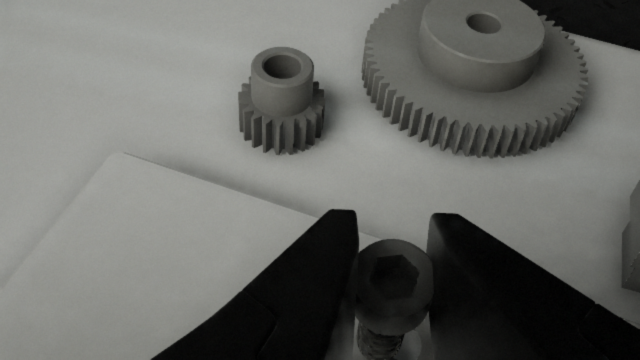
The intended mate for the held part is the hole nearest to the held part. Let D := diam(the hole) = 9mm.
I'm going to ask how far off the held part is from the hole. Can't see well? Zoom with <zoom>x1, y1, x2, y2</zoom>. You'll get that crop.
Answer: <zoom>260, 140, 480, 360</zoom>
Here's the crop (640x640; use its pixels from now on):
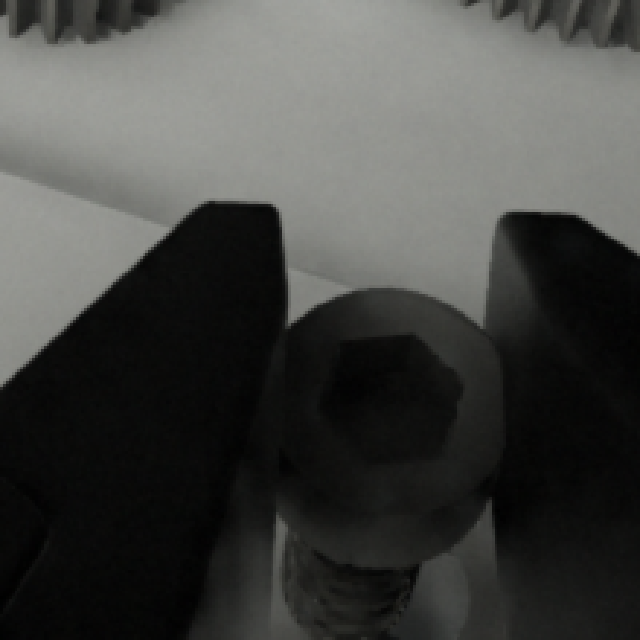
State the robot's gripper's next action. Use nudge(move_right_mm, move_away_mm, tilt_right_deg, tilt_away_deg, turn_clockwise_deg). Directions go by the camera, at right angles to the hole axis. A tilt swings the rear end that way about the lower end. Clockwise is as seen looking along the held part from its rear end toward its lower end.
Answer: nudge(3.4, 5.1, 0, 11, 0)
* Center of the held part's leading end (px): [344, 582]
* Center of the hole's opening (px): [399, 591]
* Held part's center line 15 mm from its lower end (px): [366, 493]
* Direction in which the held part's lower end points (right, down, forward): [-0.01, 0.51, 0.86]
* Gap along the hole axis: 8.0 mm
